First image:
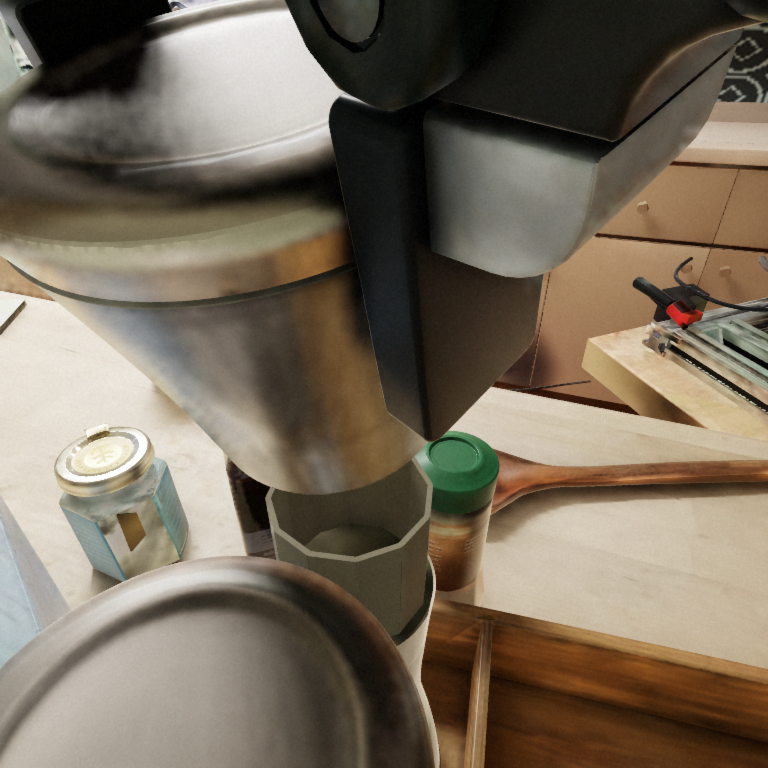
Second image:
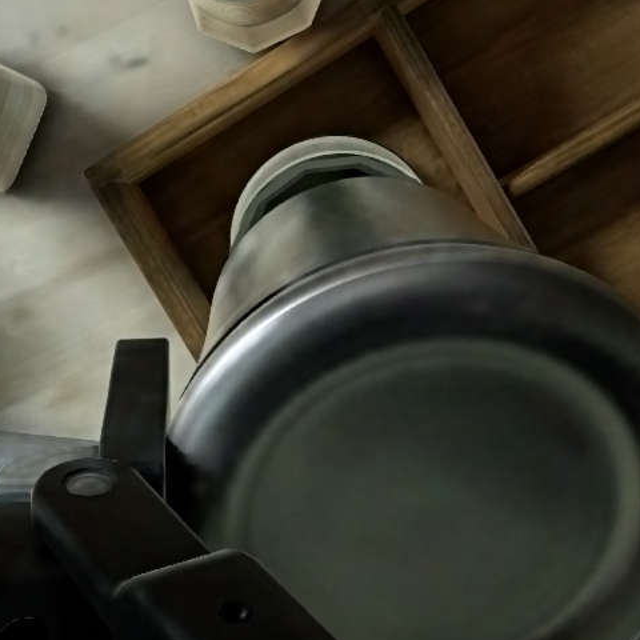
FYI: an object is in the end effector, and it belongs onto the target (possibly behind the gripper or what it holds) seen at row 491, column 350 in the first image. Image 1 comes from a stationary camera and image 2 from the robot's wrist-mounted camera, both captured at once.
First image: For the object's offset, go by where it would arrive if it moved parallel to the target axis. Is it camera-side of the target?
Yes.
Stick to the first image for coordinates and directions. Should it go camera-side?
No.
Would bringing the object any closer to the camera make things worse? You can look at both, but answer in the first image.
Yes
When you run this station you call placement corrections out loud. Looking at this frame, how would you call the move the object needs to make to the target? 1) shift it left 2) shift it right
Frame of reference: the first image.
2
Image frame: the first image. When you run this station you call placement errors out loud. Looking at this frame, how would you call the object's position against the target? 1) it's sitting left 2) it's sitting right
1
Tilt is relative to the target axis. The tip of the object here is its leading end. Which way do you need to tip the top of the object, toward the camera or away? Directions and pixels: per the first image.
away
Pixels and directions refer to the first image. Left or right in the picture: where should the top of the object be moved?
Right
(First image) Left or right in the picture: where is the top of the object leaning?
Left
